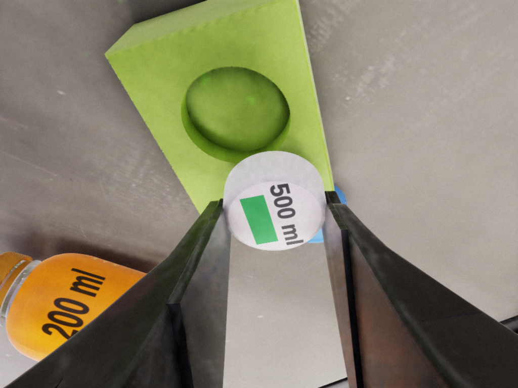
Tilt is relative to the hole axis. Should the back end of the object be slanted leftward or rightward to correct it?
It should be slanted leftward.

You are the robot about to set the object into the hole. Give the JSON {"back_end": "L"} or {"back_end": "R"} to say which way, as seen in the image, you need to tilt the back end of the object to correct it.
{"back_end": "L"}

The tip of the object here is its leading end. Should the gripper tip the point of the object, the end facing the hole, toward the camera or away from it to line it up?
Toward the camera

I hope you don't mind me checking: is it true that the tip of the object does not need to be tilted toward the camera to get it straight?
No

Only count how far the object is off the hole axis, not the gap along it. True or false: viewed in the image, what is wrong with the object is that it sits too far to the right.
True

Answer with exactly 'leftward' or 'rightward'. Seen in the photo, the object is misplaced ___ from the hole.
rightward

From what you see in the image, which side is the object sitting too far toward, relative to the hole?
The right

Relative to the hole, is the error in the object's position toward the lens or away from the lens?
Away from the lens
